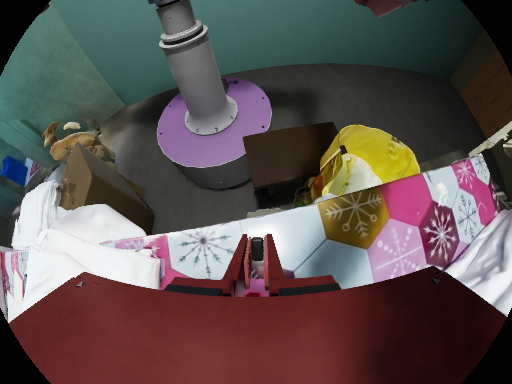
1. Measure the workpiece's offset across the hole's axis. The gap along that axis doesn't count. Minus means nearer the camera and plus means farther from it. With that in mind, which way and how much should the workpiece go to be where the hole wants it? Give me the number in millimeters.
+3 mm

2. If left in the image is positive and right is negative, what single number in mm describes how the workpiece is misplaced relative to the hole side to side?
-5 mm

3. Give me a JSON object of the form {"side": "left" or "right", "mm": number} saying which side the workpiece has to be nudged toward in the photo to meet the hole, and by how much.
{"side": "left", "mm": 5}
